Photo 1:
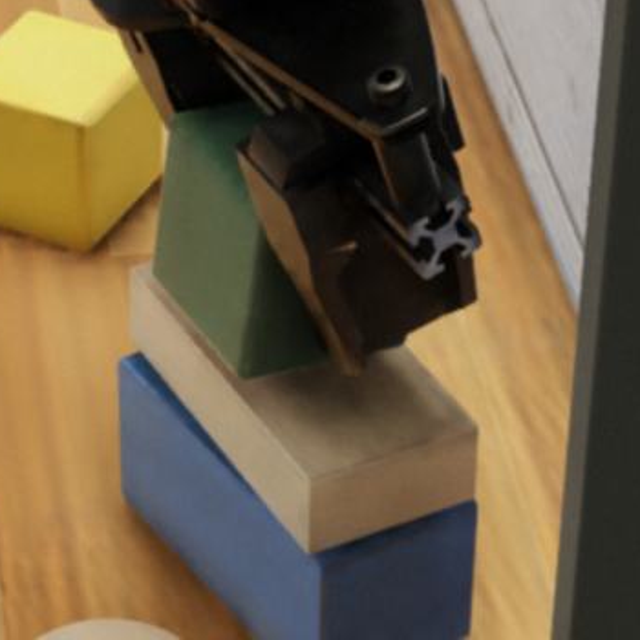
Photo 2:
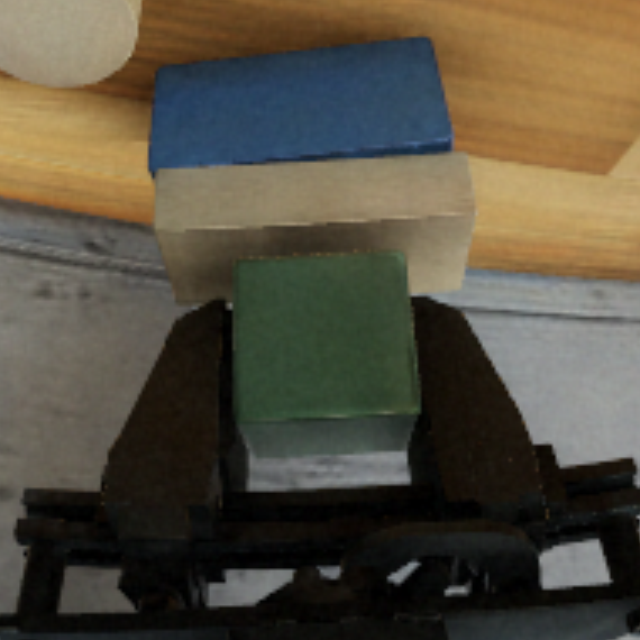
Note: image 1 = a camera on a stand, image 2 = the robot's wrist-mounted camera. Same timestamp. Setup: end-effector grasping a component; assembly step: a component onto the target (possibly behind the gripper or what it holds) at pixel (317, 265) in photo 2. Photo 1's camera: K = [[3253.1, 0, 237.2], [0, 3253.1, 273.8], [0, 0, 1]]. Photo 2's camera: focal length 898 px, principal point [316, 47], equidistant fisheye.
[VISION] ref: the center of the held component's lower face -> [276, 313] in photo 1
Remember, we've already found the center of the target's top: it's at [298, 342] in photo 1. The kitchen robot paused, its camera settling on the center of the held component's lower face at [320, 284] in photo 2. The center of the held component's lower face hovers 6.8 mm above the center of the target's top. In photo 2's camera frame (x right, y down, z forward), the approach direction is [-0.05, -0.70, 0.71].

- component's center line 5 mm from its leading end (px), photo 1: [280, 286]
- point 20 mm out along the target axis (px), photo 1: [301, 237]
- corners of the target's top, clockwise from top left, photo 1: [127, 265], [288, 217], [481, 424], [310, 481]
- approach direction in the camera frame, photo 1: [-0.01, 0.81, 0.59]
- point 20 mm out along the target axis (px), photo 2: [323, 356]
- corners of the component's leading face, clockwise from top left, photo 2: [231, 255], [405, 245], [397, 308], [247, 317]
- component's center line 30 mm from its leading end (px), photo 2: [329, 438]
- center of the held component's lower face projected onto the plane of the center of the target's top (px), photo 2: [318, 254]
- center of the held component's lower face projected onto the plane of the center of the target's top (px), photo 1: [276, 348]
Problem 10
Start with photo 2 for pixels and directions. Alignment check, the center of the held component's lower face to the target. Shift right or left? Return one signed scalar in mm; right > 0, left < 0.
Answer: 0
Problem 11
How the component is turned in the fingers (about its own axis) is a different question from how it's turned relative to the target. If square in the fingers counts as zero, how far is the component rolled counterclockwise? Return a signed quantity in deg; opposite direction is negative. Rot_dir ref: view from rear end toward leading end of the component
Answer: 0
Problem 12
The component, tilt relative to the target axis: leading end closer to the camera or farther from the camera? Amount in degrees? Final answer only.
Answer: closer, 6 degrees
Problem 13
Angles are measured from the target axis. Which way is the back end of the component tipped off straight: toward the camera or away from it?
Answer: The back end is tipped away from the camera.
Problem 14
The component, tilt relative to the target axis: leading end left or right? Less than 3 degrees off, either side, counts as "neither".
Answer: neither
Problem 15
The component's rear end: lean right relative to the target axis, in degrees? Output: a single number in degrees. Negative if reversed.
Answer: 0
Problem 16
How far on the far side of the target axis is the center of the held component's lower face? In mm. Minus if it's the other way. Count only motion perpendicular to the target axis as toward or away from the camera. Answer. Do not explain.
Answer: -4
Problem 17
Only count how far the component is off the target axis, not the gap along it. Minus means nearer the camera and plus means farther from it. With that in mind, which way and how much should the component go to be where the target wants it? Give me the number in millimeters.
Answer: +4 mm
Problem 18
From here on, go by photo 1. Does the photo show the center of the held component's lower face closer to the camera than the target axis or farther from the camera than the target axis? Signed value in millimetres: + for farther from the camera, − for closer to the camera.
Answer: -2
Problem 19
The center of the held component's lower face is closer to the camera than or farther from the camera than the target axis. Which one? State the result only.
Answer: closer
